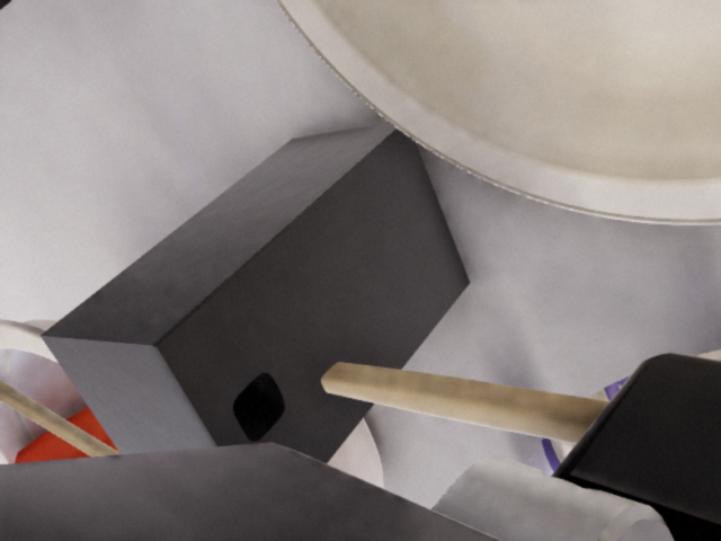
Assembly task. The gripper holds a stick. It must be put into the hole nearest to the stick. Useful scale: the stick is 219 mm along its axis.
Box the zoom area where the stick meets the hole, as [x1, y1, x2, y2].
[200, 211, 530, 541]
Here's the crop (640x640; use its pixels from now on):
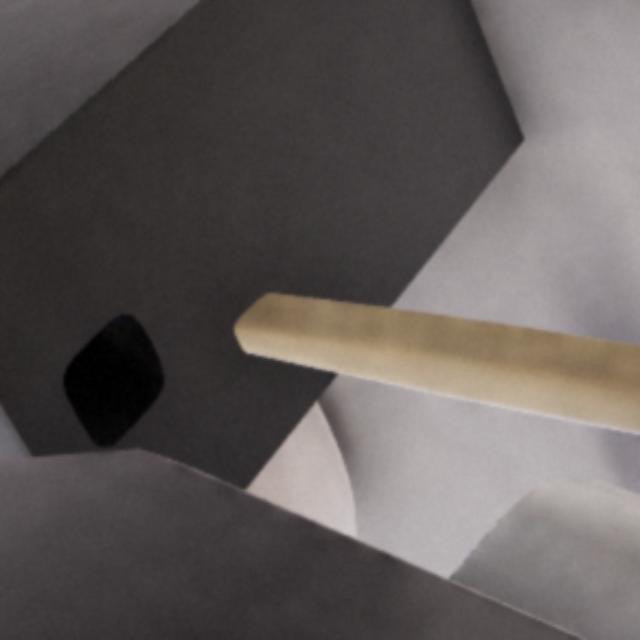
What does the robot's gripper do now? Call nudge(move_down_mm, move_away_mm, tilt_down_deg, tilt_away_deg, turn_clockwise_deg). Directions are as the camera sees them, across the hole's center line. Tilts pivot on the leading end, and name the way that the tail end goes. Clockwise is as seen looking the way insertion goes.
nudge(6.5, 0.2, -3, 6, 0)
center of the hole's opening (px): [115, 380]
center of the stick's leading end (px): [255, 322]
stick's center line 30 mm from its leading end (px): [535, 370]
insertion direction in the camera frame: [-0.75, 0.01, 0.66]
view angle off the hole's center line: 43°
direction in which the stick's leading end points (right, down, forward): [-0.68, -0.02, 0.73]
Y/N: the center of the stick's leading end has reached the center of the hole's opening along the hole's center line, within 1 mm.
no
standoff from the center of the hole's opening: 16 mm
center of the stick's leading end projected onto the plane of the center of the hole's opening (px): [124, 308]
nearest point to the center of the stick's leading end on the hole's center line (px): [247, 400]
